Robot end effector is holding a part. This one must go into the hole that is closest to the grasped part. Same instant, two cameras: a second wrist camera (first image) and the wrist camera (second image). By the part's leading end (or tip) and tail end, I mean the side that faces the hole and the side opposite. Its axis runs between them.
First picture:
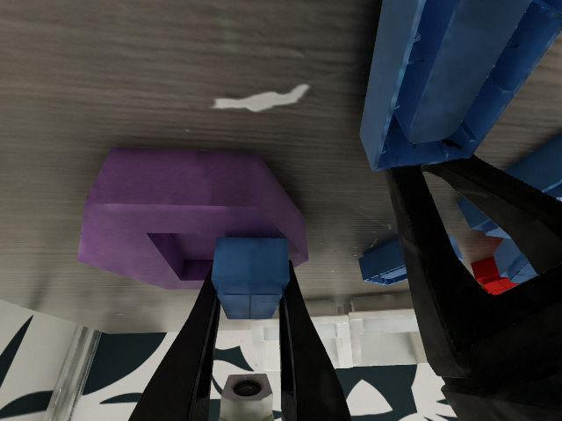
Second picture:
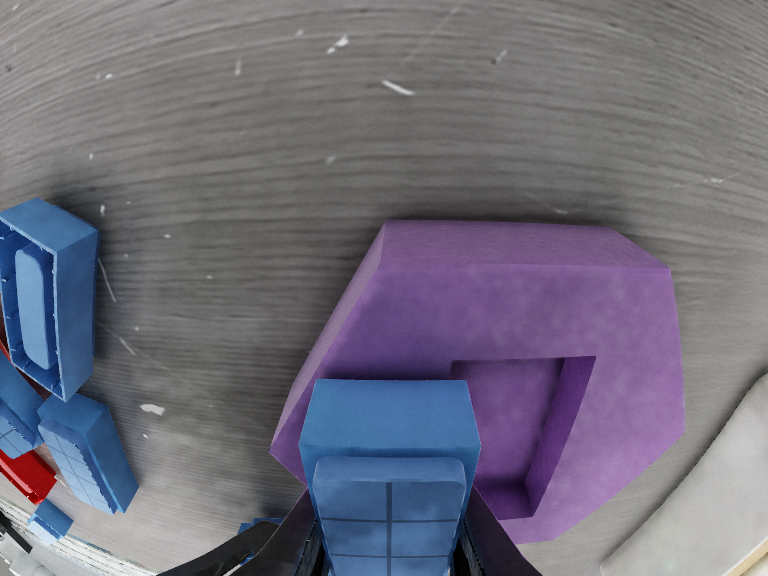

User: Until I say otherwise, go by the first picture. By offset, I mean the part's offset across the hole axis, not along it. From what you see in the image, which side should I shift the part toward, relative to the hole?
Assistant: The left
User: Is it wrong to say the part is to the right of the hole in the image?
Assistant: No
